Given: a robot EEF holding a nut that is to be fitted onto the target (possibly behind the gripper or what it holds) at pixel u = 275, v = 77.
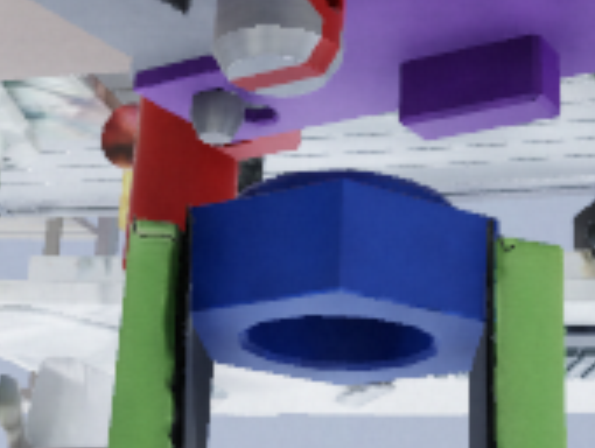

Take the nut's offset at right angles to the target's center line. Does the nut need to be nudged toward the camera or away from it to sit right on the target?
Toward it

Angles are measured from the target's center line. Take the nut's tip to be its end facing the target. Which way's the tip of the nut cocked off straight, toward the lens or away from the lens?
Away

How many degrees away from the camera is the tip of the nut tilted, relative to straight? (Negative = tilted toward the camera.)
5°

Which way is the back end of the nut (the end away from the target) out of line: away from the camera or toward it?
Toward it

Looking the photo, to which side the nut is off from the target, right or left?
Right
